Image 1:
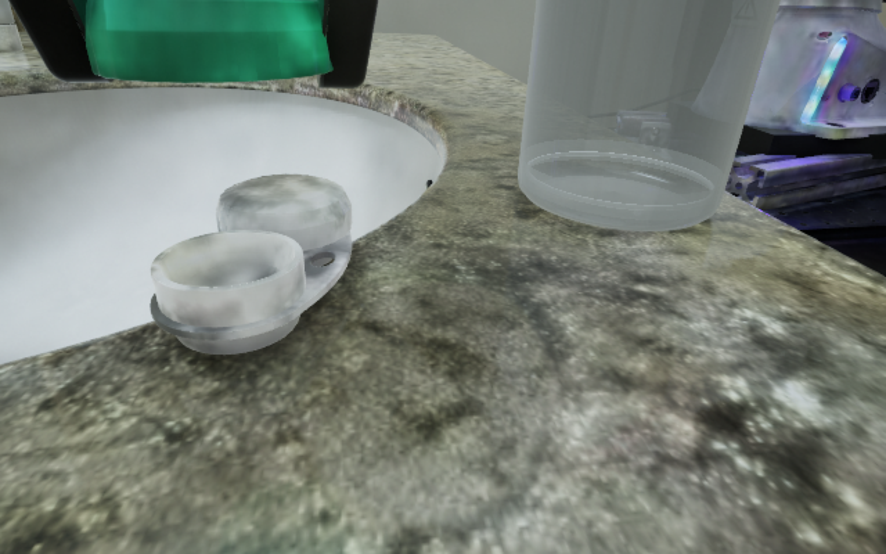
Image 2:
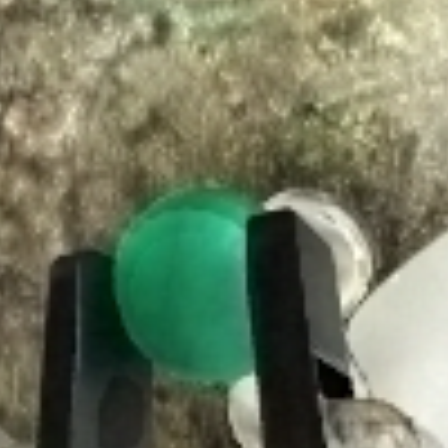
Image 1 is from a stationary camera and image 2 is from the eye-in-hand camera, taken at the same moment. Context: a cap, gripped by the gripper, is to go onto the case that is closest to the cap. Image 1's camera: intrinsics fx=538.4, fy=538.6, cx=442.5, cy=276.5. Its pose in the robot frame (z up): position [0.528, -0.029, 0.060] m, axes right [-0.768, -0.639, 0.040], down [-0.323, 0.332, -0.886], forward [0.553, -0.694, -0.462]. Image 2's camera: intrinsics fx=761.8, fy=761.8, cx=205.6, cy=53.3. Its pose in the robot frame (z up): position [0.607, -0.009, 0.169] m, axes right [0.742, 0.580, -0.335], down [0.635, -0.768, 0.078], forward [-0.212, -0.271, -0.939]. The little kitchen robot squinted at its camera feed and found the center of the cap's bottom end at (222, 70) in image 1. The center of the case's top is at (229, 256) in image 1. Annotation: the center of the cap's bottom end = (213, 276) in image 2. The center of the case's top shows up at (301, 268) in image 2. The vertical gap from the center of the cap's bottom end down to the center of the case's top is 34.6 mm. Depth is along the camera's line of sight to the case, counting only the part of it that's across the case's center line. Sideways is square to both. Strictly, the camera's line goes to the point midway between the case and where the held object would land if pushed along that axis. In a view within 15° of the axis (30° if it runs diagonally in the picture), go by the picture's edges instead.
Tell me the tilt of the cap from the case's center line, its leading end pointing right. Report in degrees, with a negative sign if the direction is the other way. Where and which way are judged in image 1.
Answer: +1

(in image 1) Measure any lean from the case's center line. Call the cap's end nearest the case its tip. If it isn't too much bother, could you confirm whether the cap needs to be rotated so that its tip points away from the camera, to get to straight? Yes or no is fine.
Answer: Yes

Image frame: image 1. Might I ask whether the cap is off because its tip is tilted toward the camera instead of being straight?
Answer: Yes

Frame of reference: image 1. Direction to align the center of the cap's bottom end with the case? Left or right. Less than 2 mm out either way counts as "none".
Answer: Left

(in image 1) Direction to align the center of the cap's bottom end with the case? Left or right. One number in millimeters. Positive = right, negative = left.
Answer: -3.2

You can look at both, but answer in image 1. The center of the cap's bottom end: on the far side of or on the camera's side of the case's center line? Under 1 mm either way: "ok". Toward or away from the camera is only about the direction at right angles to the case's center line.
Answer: Camera's side

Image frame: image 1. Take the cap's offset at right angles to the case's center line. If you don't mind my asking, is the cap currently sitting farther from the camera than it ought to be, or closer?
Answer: closer
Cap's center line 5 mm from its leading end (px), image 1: (216, 31)
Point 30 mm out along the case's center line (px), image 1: (203, 90)
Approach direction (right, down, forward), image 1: [-0.04, 0.89, 0.46]
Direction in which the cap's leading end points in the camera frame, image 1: [-0.01, 0.90, 0.44]
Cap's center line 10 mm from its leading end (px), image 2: (193, 300)
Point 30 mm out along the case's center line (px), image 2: (263, 327)
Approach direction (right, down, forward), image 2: [0.34, -0.08, 0.94]
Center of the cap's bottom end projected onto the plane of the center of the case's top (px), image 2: (266, 219)
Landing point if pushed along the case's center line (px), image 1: (252, 282)

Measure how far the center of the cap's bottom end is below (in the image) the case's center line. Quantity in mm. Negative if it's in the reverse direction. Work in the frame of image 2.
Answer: -9.8

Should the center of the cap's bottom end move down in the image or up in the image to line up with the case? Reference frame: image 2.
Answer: Down
